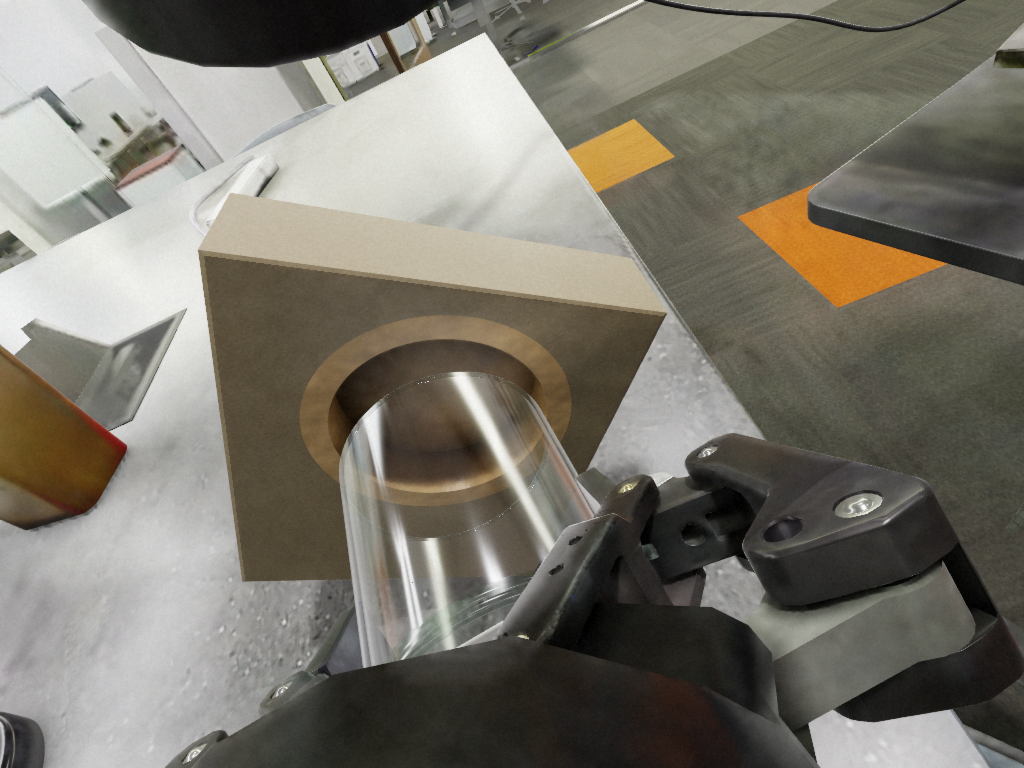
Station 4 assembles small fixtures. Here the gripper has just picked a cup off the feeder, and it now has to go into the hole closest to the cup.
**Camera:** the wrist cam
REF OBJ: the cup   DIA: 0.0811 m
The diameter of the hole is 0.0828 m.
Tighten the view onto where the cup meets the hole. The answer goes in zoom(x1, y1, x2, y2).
zoom(250, 280, 720, 750)
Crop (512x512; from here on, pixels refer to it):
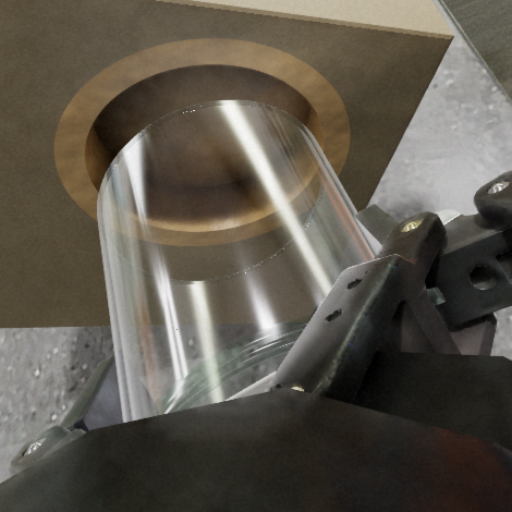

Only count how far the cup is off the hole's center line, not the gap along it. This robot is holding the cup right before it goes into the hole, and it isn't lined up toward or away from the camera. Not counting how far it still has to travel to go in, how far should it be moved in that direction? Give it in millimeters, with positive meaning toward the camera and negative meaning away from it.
+11.0 mm

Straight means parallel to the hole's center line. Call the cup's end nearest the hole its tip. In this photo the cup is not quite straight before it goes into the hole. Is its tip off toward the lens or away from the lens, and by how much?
Away from the lens, 10°

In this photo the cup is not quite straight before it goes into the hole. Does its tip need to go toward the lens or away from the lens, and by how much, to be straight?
Toward the lens, 10°

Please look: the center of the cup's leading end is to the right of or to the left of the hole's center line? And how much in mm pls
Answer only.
right, 1.6 mm

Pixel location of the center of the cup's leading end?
(217, 197)

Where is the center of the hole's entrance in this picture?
(209, 158)

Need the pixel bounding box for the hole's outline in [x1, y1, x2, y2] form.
[84, 65, 324, 231]

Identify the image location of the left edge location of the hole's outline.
(87, 171)

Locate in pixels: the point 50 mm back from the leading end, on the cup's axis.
(254, 307)

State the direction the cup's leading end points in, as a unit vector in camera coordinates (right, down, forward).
[-0.31, -0.51, 0.80]

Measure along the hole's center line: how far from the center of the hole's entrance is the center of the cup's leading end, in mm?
8.9 mm

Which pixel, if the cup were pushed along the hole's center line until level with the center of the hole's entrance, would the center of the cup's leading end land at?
(215, 179)

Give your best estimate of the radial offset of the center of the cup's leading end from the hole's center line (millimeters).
11.1 mm
